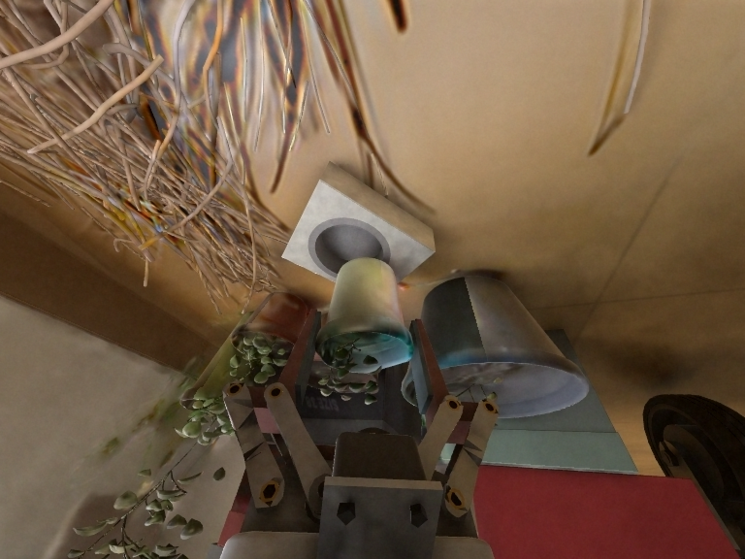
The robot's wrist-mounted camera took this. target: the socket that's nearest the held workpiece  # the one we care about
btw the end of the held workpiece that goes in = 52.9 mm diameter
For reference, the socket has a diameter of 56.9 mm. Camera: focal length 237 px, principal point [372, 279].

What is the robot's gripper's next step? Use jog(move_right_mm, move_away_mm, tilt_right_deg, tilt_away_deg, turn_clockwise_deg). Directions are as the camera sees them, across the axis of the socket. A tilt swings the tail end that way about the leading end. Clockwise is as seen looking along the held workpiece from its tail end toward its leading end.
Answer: jog(-18.1, -19.4, -5, 0, 0)
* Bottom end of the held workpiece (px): [366, 276]
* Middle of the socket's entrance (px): [349, 253]
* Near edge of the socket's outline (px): [353, 225]
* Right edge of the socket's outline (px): [382, 260]
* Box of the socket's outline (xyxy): [315, 224, 383, 277]
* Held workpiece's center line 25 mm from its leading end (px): [365, 299]
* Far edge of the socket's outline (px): [346, 276]
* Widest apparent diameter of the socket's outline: 69 px
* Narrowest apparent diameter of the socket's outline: 51 px
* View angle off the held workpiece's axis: 47°
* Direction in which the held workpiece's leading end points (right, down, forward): [0.00, -0.74, 0.67]
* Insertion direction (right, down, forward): [0.09, -0.74, 0.67]
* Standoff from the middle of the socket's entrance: 4 mm
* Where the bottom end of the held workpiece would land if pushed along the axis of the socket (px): [366, 273]
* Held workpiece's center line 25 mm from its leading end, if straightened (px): [363, 298]
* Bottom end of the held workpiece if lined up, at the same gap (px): [348, 256]
